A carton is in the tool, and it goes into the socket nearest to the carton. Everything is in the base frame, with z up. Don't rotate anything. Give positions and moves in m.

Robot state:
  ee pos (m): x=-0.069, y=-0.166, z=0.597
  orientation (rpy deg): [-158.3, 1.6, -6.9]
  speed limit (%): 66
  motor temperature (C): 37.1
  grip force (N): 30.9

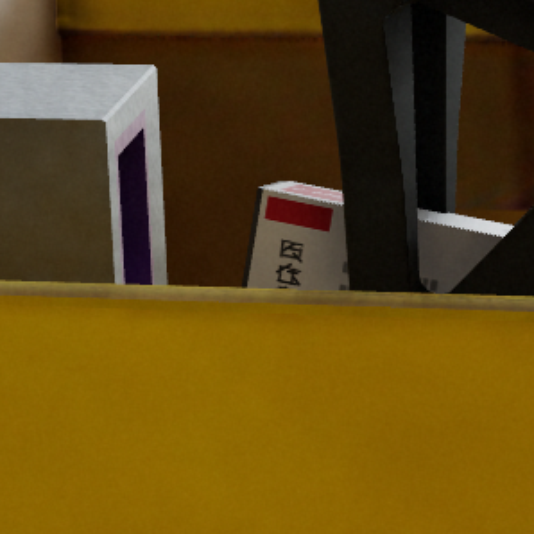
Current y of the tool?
-0.166 m
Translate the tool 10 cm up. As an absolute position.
x=-0.069, y=-0.166, z=0.697
